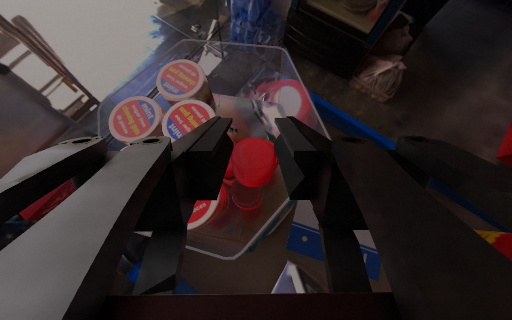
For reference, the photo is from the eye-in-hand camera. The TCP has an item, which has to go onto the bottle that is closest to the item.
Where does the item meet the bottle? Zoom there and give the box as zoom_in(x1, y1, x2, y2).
zoom_in(200, 110, 310, 220)
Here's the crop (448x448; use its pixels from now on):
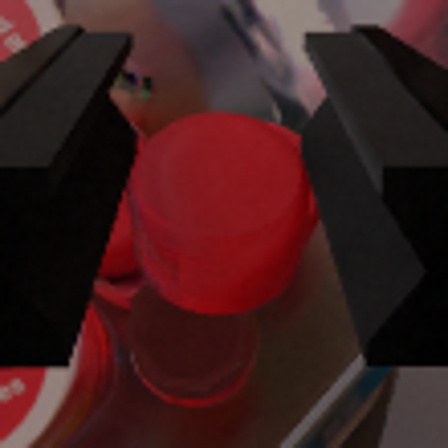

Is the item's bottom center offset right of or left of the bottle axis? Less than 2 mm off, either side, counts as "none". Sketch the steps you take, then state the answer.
Bottom at (219, 242), bottle at (187, 325)
Gap along the axis ≈ 13.3 mm
Pushed straight on, it lands at (220, 257)
Its miss has a component of 32.7 px right
Scale that way ≈ 5.29 px/mm
Offset = 32.7 / 5.29 = 6.2 mm
Answer: right

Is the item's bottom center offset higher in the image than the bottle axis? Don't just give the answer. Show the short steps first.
Bottom at (219, 242), bottle at (187, 325)
Gap along the axis ≈ 13.3 mm
Pushed straight on, it lands at (220, 257)
Its miss has a component of 68.4 px up in the image
Scale that way ≈ 5.27 px/mm
Offset = 68.4 / 5.27 = 13.0 mm
Answer: yes

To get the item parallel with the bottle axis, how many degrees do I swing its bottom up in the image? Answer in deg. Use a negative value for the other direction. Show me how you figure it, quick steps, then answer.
Bottom at (219, 242)
20 mm back along its center line: (219, 167)
If it were straight, that would be at (216, 213)
The difference has a component of 48.8 px up in the image
At about 6.4 px/mm, that's 48.8 / 6.4 = 7.6 mm
Its upper end leans asin(7.6 / 20) = 22° that way, so its bottom points down in the image
Answer: 22
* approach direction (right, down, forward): [0.01, 0.27, 0.96]
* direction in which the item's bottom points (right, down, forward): [-0.01, 0.61, 0.79]
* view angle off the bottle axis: 7°
